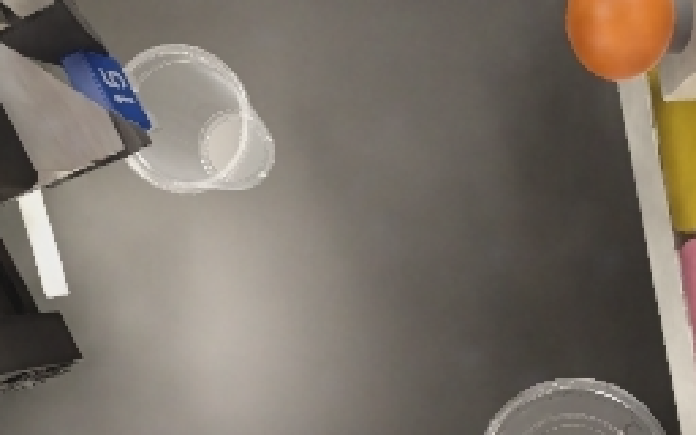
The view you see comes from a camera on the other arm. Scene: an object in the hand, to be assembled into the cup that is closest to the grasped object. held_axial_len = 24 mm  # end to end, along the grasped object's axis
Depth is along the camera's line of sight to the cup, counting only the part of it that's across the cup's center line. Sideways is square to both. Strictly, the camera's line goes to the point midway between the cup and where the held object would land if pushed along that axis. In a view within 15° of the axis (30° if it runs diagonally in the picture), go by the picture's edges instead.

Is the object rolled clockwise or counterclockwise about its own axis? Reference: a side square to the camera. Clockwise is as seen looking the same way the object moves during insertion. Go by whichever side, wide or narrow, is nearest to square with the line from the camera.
Counterclockwise

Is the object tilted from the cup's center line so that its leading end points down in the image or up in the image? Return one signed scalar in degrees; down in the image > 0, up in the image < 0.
-12

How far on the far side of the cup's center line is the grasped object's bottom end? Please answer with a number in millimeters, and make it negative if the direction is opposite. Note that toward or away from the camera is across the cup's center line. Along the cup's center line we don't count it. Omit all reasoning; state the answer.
+8

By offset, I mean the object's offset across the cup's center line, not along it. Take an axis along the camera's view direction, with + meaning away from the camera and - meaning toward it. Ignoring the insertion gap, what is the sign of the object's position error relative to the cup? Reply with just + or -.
+
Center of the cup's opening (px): (179, 118)
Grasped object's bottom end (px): (149, 103)
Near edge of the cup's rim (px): (235, 149)
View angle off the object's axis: 35°
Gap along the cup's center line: 3 mm
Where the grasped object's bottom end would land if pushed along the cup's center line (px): (155, 107)
